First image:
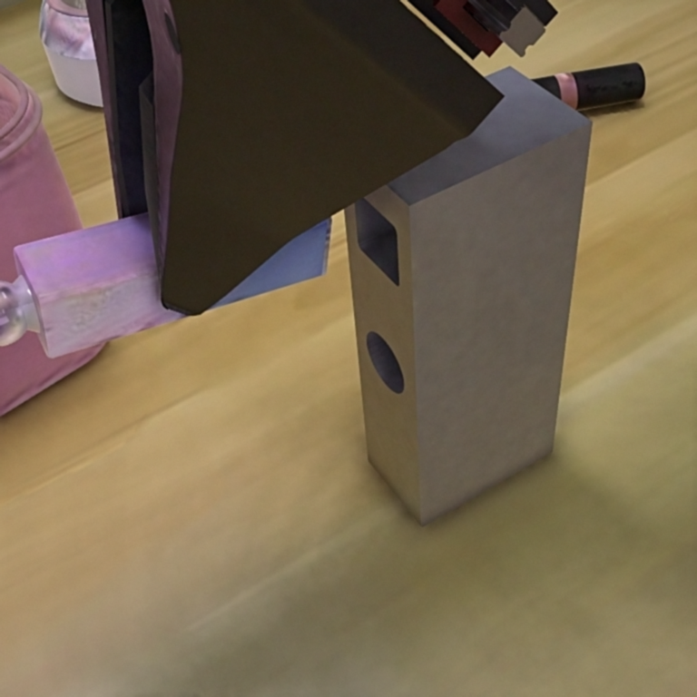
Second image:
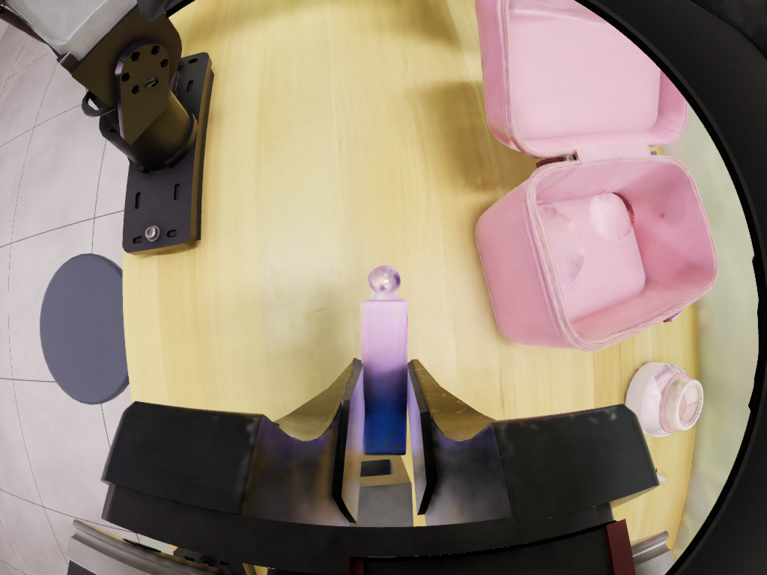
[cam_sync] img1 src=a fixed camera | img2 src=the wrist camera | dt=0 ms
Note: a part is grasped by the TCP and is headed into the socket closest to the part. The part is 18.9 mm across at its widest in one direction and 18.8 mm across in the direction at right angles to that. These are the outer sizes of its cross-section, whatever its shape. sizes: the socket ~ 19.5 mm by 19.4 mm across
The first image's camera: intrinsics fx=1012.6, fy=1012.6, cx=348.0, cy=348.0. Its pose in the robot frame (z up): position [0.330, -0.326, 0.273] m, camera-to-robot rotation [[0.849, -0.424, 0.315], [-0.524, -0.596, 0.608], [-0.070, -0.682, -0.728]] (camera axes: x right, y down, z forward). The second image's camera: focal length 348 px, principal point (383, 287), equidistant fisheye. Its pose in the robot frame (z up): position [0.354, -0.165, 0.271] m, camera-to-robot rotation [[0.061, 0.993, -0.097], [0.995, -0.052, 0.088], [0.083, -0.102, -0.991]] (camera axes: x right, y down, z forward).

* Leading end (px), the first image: (312, 223)
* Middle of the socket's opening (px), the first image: (376, 238)
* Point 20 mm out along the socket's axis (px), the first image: (306, 270)
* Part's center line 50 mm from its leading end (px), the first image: (112, 280)
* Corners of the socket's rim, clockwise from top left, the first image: (353, 187), (396, 228), (399, 288), (358, 247)
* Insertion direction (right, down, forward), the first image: [0.85, -0.42, 0.32]
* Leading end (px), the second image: (384, 446)
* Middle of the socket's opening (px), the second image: (372, 467)
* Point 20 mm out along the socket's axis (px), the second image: (369, 430)
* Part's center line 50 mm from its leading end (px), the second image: (384, 341)
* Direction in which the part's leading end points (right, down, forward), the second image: [0.01, 1.00, 0.04]
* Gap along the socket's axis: 14 mm
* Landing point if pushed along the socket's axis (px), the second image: (386, 472)
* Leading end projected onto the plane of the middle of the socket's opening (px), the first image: (361, 202)
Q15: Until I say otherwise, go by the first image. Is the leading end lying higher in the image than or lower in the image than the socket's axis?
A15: Higher
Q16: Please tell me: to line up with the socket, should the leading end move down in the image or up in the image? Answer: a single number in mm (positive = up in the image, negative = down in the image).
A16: -10
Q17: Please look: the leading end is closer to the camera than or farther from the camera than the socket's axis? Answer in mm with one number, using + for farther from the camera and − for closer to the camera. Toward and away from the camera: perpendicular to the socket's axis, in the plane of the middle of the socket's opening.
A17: -1
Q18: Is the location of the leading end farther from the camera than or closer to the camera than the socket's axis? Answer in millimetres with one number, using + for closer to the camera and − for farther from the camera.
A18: 1
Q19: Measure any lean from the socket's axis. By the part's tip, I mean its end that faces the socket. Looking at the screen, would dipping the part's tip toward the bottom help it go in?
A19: No
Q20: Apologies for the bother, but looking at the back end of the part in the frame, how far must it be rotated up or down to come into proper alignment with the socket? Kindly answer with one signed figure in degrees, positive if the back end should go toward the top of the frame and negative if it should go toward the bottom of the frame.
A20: -7.5°
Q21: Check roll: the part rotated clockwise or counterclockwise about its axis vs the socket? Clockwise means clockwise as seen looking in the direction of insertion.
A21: Clockwise
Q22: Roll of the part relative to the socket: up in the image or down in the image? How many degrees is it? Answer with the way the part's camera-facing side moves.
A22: Down, 5.3°
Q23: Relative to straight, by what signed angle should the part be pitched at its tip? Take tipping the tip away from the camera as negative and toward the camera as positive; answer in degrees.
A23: +3.8°
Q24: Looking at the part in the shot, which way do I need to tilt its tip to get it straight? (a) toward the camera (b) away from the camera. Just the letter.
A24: a
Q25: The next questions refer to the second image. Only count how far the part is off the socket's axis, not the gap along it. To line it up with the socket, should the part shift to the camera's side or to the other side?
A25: the other side
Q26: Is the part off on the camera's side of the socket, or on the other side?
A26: the camera's side
